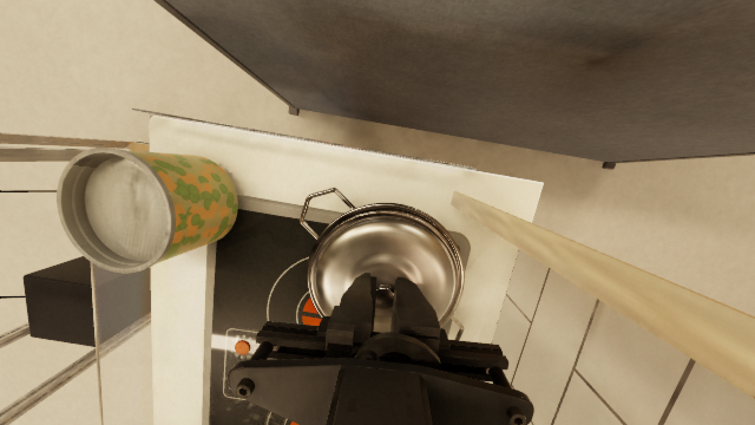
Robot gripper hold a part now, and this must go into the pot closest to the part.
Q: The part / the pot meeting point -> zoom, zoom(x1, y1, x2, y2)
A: zoom(240, 145, 520, 425)
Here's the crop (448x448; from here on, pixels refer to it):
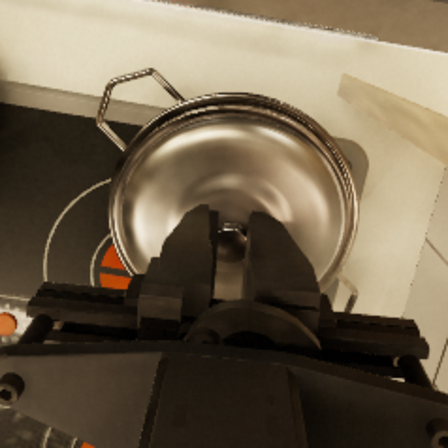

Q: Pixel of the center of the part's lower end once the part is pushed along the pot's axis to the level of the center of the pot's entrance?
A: (230, 213)

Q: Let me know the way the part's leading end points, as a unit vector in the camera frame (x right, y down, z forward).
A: [0.04, -0.26, 0.96]

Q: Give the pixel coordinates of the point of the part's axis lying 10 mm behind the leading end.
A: (230, 233)

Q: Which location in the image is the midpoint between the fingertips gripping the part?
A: (230, 241)

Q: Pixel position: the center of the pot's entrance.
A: (232, 217)

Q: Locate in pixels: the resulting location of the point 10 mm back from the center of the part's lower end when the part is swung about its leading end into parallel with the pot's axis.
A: (231, 232)

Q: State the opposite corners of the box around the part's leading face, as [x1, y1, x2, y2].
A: [114, 104, 350, 318]

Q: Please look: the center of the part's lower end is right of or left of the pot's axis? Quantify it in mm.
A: 1 mm left

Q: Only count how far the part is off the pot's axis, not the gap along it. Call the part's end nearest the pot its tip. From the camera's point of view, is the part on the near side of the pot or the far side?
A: The near side.

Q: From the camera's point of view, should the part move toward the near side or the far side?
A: Toward the far side.

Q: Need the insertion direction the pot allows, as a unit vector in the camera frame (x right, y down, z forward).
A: [0.02, -0.20, 0.98]

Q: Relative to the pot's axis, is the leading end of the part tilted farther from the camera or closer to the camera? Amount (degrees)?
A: 3° closer

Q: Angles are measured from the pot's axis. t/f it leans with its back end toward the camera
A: false

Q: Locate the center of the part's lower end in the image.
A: (230, 219)
